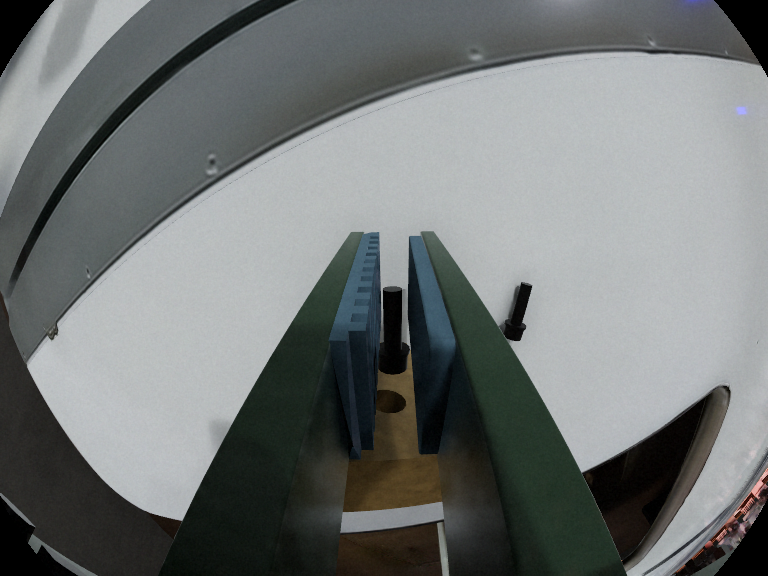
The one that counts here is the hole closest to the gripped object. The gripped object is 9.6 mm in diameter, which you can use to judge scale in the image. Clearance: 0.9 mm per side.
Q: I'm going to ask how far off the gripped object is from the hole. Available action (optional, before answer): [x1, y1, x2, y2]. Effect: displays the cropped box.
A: [300, 250, 490, 440]
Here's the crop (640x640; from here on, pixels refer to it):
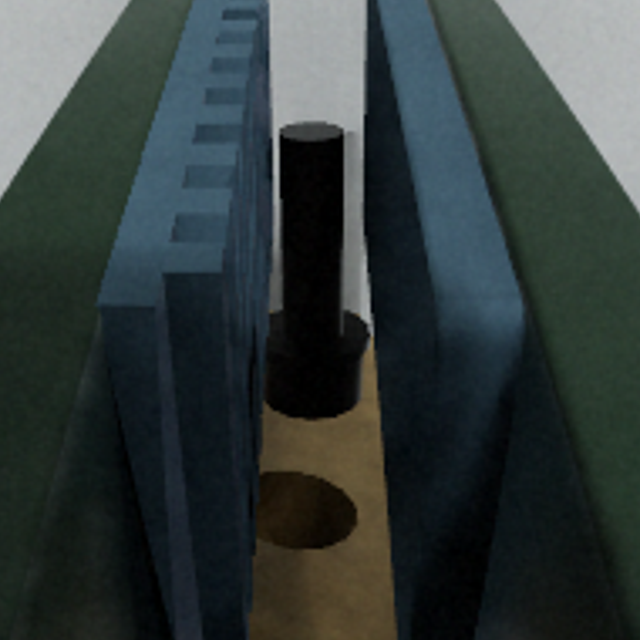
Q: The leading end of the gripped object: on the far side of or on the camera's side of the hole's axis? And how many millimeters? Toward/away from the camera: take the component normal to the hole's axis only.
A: Far side, 2.5 mm
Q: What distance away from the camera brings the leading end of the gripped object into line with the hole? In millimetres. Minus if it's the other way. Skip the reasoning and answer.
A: -2.5
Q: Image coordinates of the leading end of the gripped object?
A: (312, 393)
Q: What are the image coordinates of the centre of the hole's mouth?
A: (294, 508)
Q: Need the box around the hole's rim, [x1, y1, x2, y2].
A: [230, 471, 357, 549]
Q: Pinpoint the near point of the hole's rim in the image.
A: (286, 548)
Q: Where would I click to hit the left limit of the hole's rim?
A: (230, 496)
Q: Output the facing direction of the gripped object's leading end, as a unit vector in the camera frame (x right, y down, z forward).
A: [0.01, 0.96, 0.28]
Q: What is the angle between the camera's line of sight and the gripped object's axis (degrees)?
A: 59 degrees
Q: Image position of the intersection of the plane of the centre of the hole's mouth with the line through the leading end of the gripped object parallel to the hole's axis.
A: (294, 491)
